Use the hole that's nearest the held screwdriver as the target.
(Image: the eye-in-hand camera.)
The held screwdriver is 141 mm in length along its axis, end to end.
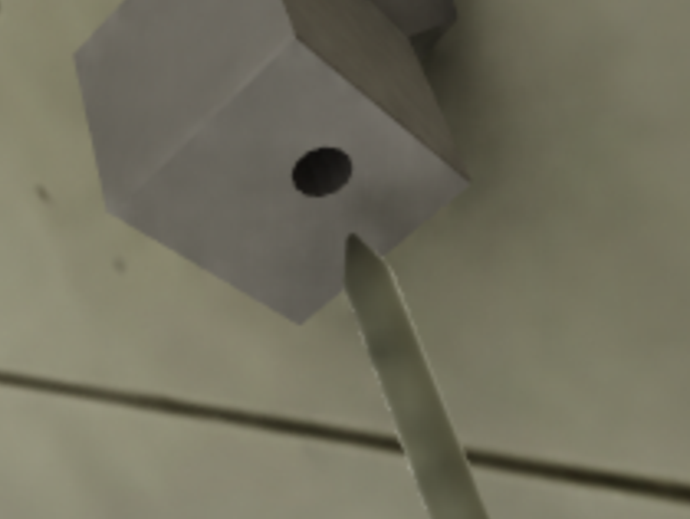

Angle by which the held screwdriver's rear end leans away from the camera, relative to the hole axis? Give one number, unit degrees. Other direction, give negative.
0.5
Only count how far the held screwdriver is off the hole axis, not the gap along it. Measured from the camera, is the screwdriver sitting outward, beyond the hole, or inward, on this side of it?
Outward
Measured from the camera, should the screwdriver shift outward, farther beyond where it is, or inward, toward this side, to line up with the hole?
Inward
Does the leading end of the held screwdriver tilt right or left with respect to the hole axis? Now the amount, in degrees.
Left, 0.9 degrees
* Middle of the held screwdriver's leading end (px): (352, 237)
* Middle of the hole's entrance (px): (322, 172)
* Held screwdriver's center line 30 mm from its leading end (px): (441, 470)
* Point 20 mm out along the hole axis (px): (372, 314)
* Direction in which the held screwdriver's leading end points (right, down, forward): [-0.29, -0.81, 0.52]
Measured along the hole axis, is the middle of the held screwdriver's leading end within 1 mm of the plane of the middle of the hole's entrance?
No
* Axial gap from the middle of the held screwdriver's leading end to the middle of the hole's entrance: 6.7 mm
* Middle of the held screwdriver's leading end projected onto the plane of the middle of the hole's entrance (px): (336, 193)
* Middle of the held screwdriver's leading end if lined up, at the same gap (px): (338, 217)
